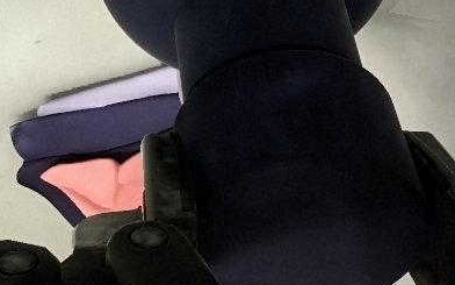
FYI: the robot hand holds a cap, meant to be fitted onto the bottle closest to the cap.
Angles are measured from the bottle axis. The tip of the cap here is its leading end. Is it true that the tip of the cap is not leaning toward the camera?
Yes

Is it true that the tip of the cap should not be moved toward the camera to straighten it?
No

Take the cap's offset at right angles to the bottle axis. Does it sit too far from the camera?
No.
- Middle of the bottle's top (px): x=274, y=102
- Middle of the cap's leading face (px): x=281, y=131
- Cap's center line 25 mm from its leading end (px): x=302, y=235
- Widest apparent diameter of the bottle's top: 185 px
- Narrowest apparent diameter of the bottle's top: 105 px
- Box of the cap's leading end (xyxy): [171, 47, 393, 202]
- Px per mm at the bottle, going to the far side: 2.9
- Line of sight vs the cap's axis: 47 deg
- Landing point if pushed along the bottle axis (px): x=274, y=96
